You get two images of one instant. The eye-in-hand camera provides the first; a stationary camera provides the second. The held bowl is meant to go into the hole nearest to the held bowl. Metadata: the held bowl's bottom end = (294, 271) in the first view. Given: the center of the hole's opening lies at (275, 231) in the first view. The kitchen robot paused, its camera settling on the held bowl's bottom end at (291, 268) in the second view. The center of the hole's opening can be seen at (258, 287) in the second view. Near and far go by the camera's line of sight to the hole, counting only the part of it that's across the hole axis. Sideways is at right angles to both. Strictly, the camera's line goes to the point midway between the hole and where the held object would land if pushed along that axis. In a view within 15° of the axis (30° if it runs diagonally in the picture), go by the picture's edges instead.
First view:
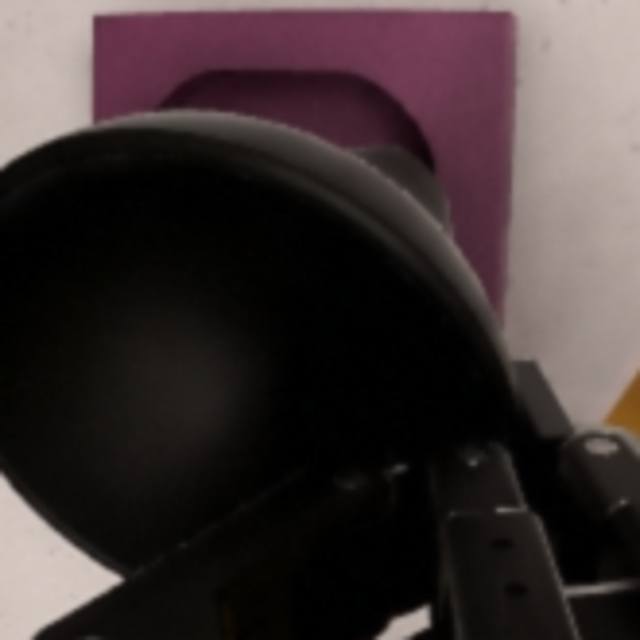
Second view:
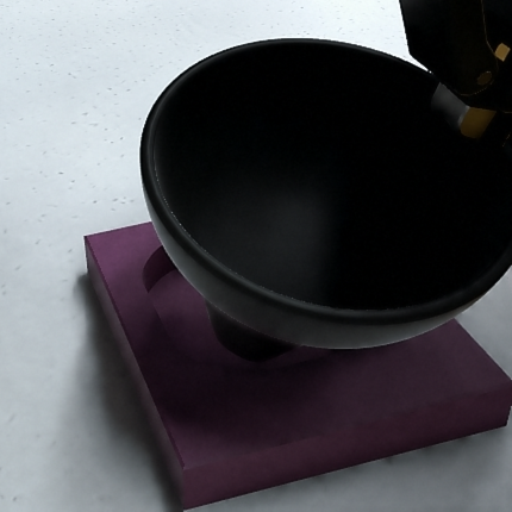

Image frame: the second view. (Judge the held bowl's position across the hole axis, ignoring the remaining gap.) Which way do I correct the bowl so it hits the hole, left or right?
left
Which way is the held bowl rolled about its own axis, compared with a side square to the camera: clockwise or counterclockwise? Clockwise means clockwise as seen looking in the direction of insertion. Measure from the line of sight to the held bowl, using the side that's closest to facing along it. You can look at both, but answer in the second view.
counterclockwise
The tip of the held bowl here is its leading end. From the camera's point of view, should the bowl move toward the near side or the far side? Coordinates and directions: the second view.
Toward the far side.
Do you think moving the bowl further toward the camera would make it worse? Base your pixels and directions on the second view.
Yes
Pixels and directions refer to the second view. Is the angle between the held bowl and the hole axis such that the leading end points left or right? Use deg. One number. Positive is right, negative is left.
-9
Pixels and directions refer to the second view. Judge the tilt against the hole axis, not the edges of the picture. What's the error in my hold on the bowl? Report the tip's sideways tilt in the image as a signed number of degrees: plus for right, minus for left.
-9°
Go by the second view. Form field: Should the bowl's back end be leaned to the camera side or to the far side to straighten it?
The back end should be leaned 15° to the far side.
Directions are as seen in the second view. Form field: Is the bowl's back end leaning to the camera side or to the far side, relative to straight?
The back end leans 15° to the camera side.
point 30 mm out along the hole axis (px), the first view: (227, 253)
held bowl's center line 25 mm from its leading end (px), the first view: (260, 326)
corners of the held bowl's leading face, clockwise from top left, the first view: (147, 116), (453, 150), (432, 410), (173, 363)
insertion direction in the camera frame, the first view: [0.28, -0.14, 0.95]
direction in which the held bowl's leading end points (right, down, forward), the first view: [0.25, -0.43, 0.87]
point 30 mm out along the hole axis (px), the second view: (260, 225)
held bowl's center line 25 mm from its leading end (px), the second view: (304, 228)
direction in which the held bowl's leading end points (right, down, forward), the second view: [0.01, 0.66, 0.75]
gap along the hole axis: 12.0 mm
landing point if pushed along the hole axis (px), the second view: (290, 293)
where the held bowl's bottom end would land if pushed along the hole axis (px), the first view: (310, 261)
